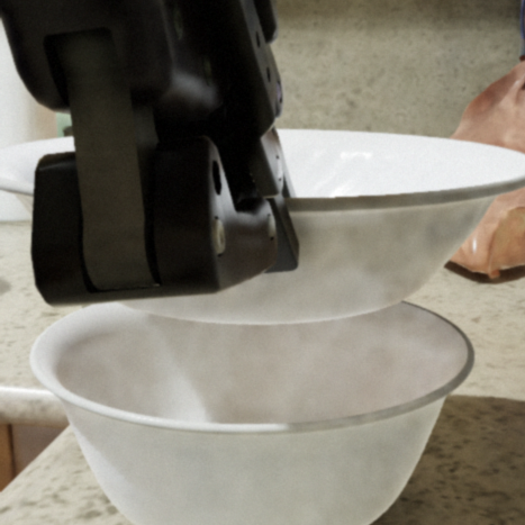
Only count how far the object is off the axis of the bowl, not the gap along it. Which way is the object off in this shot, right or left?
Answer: It's off to the right.
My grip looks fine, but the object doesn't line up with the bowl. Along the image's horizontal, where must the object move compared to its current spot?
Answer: To the left of it.
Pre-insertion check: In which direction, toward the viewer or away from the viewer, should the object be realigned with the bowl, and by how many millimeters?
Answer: Toward the viewer, 9 mm
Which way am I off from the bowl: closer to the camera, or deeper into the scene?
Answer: Deeper into the scene.
